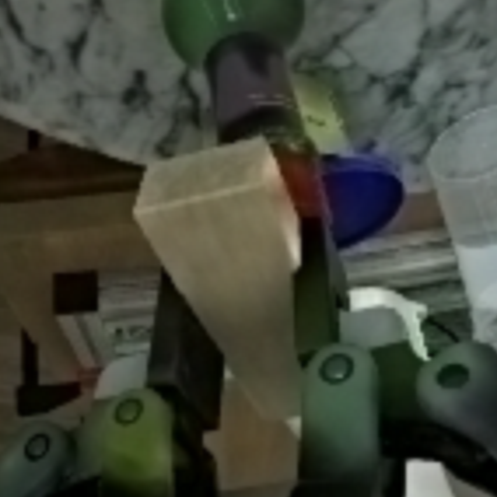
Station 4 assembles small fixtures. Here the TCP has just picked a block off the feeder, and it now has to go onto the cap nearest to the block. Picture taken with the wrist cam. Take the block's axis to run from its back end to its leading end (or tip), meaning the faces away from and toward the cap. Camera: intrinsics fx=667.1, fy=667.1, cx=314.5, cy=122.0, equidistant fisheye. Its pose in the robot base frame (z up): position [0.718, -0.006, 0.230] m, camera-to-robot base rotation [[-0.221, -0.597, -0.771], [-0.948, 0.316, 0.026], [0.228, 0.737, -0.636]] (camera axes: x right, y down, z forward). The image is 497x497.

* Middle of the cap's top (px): (286, 233)
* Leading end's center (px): (264, 275)
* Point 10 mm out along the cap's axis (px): (295, 268)
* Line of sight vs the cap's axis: 59°
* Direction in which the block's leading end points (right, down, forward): [-0.04, -0.55, 0.83]
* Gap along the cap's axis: 12.5 mm
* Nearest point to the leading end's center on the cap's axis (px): (297, 277)
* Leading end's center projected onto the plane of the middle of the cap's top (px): (254, 229)

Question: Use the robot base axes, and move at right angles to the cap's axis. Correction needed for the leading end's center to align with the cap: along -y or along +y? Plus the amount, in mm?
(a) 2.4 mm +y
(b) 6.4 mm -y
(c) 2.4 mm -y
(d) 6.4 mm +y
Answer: b

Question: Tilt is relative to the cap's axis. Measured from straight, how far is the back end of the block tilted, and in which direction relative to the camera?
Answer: 17°, toward the camera

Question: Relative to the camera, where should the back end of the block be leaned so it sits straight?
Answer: Away from the camera

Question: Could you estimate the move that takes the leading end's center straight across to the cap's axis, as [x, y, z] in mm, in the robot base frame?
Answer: [-5.8, -6.4, 0.0]

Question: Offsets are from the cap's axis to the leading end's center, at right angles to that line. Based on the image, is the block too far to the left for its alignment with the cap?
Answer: Yes

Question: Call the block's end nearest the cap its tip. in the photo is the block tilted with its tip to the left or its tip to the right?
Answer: right

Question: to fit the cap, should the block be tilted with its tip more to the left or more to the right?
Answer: left

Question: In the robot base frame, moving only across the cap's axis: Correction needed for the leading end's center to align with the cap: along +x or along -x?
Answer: -x

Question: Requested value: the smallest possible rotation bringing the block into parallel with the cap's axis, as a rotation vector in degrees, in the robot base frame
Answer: [6, -18, 0]

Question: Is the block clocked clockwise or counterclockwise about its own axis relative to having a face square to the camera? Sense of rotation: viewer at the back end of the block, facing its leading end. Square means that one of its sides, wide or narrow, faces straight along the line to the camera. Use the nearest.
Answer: Counterclockwise

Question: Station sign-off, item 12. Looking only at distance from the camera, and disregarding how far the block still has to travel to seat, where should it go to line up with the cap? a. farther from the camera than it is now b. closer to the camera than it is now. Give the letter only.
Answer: a

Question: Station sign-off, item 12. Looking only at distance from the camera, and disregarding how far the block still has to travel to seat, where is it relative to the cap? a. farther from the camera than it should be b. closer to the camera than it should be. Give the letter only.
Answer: b
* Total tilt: 19°
